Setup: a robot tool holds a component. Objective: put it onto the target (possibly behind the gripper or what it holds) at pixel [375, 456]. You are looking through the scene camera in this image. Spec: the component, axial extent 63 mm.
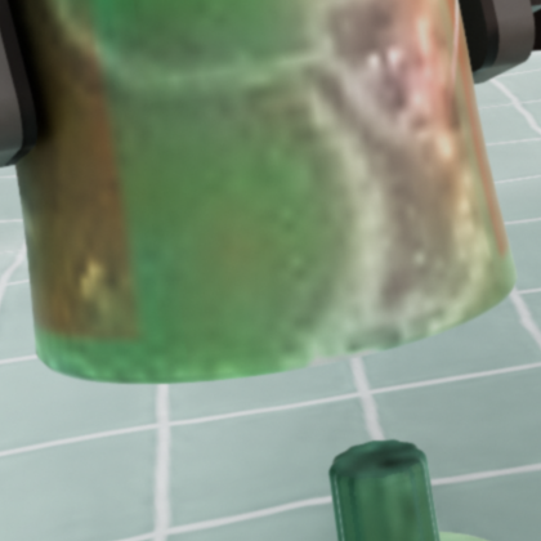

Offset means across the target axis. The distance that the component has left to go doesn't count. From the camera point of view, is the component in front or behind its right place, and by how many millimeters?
In front, 2.6 mm
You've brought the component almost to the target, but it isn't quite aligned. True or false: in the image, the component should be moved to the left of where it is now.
False
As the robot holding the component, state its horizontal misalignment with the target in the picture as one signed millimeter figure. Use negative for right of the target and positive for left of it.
+9.3 mm
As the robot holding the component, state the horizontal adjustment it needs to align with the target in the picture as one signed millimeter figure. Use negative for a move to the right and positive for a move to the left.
-9.3 mm
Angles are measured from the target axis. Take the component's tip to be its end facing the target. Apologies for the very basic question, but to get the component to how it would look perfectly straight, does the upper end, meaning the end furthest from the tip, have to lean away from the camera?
No
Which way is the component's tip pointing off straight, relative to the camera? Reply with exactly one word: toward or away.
toward
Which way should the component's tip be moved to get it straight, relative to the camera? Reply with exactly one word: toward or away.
away
